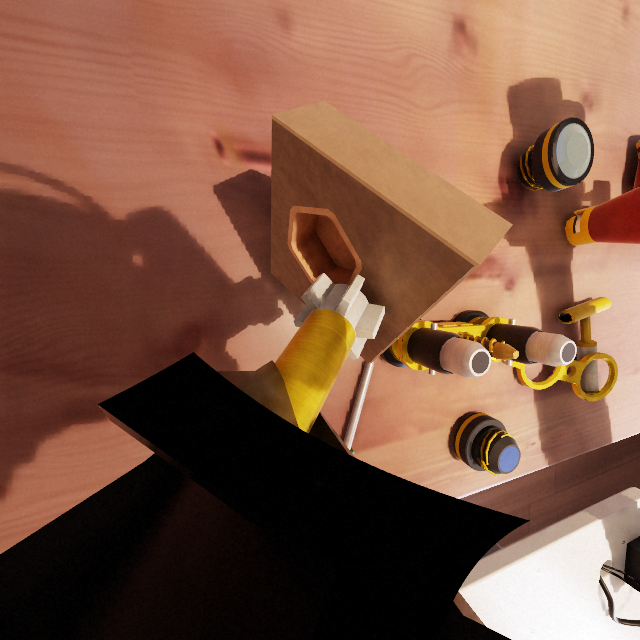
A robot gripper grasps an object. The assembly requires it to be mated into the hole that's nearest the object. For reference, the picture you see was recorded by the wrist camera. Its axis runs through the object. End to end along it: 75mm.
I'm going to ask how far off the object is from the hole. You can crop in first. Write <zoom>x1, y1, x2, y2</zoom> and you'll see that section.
<zoom>210, 120, 490, 400</zoom>
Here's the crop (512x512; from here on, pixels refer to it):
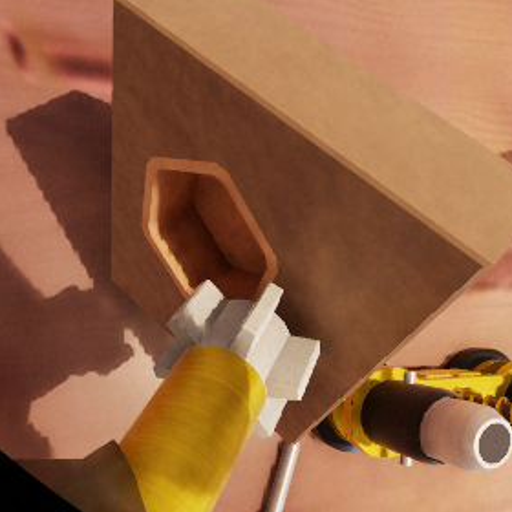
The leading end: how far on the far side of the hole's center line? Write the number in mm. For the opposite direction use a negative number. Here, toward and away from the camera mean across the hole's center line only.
-4.0
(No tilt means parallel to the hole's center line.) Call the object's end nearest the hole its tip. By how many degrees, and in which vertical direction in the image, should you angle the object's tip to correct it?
10° down
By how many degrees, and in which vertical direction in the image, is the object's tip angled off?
10° up
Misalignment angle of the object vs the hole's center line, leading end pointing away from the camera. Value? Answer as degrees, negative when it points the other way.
17
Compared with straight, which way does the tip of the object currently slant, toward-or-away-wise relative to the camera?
Away from the camera
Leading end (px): (249, 335)
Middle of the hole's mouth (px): (201, 245)
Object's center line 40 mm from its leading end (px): (171, 464)
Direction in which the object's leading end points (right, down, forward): [0.42, -0.62, 0.66]
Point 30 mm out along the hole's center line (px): (108, 308)
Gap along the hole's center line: 7.6 mm
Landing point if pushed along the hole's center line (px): (268, 318)
